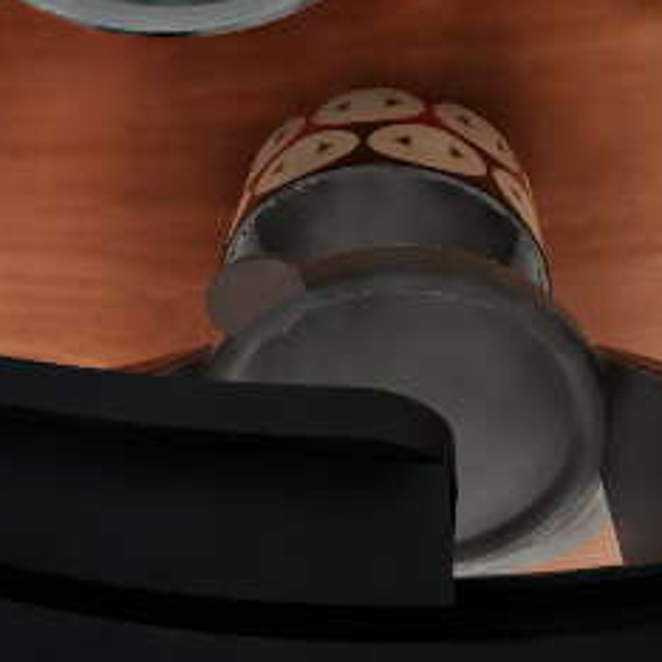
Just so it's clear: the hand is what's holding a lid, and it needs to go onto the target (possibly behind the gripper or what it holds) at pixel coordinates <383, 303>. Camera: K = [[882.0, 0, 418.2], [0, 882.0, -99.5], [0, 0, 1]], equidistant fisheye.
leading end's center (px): (403, 412)
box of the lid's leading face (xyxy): [206, 242, 601, 544]
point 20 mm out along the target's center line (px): (380, 375)
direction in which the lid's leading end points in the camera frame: [0.00, -0.06, 1.00]
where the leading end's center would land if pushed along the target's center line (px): (404, 323)
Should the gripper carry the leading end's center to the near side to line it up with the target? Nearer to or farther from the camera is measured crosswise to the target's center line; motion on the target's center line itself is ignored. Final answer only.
yes
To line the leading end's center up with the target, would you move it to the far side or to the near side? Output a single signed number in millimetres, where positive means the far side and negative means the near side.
-4.9
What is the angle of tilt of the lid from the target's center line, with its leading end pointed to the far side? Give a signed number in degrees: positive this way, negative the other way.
+9
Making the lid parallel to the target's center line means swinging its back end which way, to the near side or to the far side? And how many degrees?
9 deg to the far side
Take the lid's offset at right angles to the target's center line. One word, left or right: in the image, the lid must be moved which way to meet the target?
left
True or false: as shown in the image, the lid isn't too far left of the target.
True
